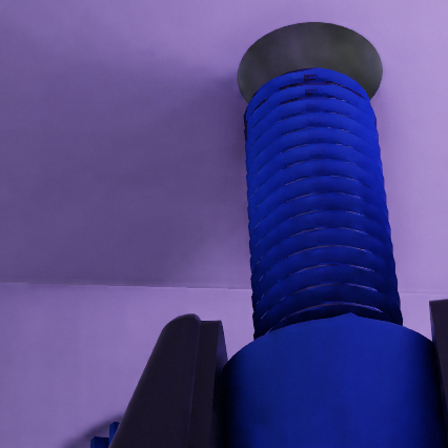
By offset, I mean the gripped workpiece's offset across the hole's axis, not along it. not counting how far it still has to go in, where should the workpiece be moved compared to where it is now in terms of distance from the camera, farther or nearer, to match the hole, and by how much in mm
nearer, 1.9 mm
